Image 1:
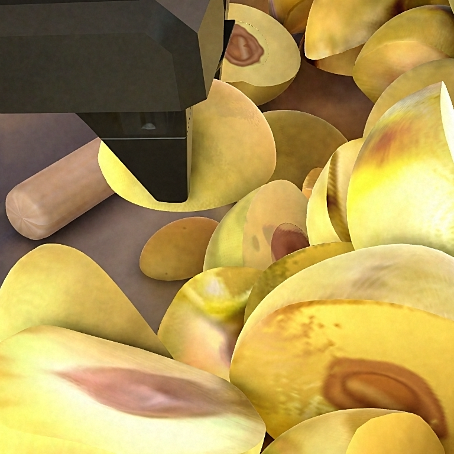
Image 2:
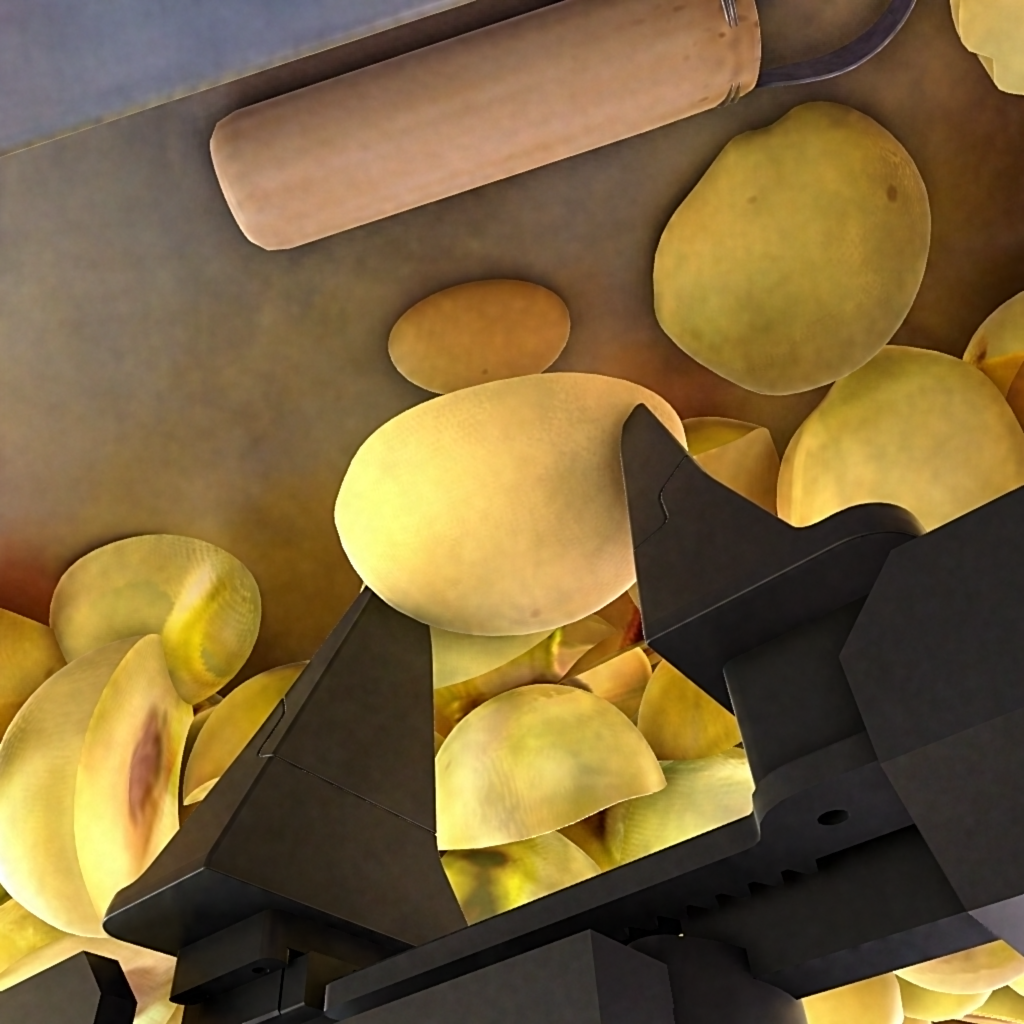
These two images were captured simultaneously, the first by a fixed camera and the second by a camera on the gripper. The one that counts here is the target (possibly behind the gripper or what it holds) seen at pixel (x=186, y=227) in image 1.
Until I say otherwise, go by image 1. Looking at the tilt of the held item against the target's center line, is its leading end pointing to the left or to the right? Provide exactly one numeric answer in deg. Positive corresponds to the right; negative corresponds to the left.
-4
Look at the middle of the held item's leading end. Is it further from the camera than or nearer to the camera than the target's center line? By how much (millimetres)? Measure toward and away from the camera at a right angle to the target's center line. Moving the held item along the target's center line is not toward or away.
Nearer, 3.1 mm
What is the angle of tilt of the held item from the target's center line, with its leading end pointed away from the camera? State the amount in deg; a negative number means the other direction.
4
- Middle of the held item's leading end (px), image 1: (188, 159)
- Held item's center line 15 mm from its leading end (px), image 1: (192, 125)
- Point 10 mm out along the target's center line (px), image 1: (187, 206)
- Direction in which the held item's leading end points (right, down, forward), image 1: [-0.11, 0.78, 0.61]
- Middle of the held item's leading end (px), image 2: (512, 485)
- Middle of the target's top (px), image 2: (489, 370)
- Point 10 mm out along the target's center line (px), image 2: (498, 400)
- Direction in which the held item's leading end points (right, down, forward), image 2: [-0.22, -0.78, 0.58]
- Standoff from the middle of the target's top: 32.4 mm
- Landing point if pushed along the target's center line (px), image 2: (481, 381)
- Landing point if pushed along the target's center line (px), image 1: (187, 232)
